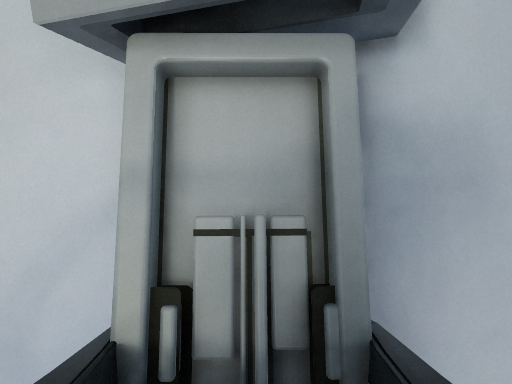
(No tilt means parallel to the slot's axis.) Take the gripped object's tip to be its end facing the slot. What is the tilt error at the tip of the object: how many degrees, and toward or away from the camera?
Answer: 15.4° away from the camera
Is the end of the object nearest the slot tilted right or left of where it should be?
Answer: right
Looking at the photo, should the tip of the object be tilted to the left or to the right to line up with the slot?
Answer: To the left.
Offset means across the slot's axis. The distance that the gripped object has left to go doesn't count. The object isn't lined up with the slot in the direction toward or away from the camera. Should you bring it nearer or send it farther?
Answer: Nearer
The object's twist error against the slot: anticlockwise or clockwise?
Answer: The twist error is clockwise.
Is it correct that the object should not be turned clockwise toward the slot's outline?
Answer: Yes
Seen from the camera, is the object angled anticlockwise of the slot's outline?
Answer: No
